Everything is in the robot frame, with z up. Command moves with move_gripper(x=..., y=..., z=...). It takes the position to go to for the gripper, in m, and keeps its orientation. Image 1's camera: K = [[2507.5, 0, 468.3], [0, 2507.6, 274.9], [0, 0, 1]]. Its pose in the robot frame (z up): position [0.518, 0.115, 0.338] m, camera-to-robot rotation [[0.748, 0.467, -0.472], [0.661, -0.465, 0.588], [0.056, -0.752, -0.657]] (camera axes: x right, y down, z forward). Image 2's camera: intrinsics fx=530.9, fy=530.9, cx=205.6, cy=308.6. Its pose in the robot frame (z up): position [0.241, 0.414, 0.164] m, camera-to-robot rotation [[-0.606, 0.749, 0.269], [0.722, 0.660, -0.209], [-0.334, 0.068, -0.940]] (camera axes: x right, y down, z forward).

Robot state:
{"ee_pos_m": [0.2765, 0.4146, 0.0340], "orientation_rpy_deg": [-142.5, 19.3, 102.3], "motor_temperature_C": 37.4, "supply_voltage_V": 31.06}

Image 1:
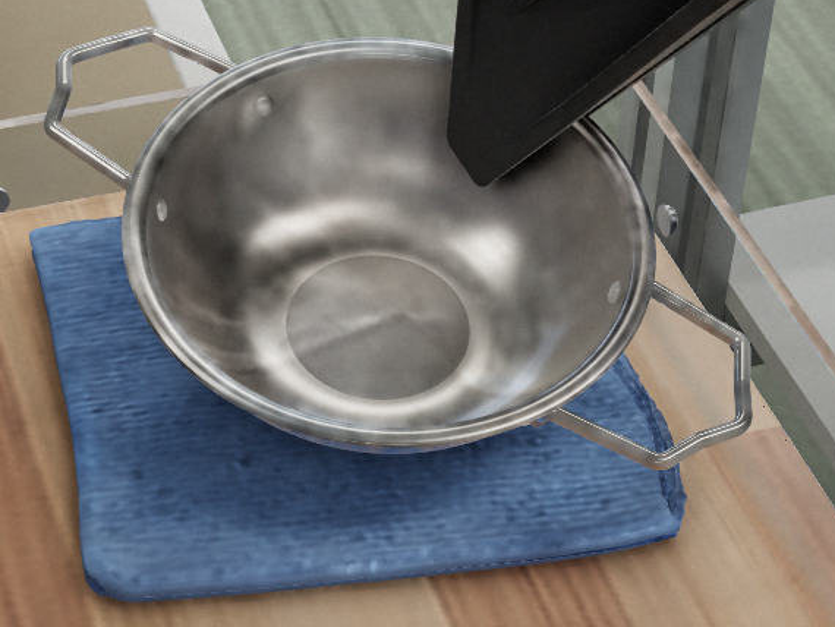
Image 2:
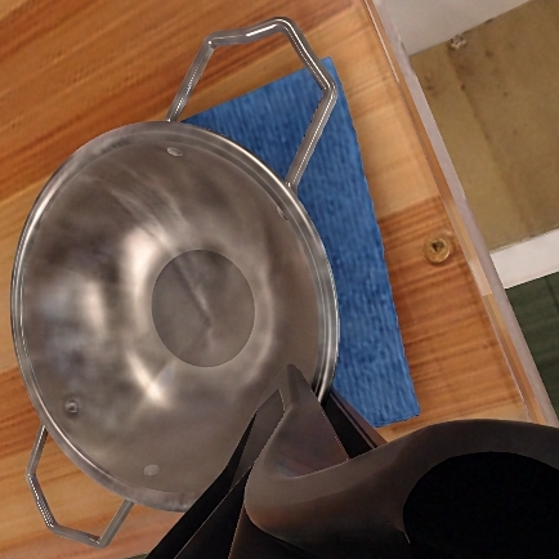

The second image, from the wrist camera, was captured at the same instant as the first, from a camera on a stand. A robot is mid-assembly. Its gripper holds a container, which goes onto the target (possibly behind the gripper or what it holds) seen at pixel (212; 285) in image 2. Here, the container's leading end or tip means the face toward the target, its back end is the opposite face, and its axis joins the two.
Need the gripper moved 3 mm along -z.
move_gripper(x=0.2765, y=0.4146, z=0.0310)

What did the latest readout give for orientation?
[-142.5, 19.3, 102.3]

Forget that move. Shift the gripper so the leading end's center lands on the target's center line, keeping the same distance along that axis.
move_gripper(x=0.2712, y=0.4103, z=0.0340)
